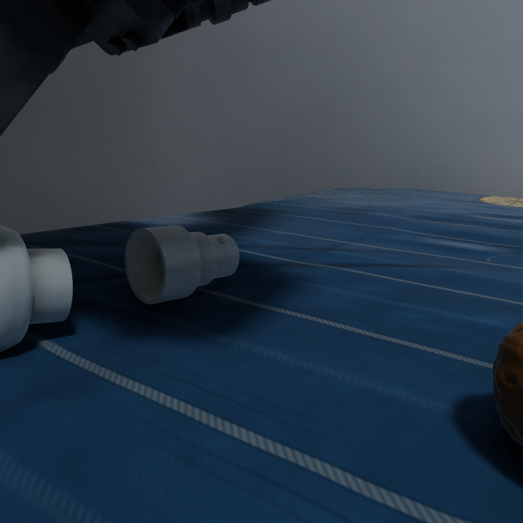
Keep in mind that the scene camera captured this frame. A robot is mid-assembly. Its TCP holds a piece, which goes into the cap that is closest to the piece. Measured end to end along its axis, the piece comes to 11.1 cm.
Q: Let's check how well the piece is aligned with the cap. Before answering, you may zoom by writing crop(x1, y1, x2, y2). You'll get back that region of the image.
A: crop(0, 170, 220, 390)
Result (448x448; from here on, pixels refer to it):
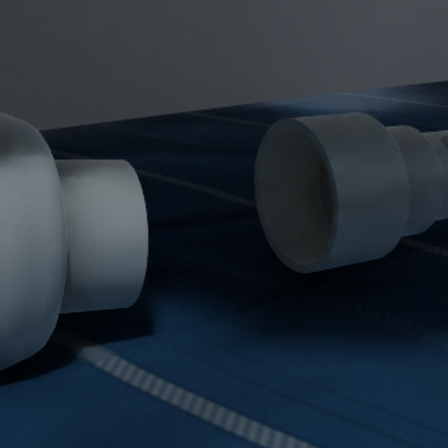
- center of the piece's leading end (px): (122, 233)
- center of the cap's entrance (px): (294, 196)
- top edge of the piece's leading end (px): (119, 160)
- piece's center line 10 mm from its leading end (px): (45, 237)
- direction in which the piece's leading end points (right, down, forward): [0.78, -0.02, 0.63]
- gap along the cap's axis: 27 mm
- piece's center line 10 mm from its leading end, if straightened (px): (48, 244)
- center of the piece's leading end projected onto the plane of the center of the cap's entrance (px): (295, 207)
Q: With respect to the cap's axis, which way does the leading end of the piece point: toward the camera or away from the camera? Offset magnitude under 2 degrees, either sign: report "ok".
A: toward
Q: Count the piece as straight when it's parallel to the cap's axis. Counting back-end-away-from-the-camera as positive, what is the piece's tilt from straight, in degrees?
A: 4.3 degrees
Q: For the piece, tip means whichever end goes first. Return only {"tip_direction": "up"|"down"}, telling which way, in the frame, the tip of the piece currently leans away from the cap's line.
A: {"tip_direction": "down"}
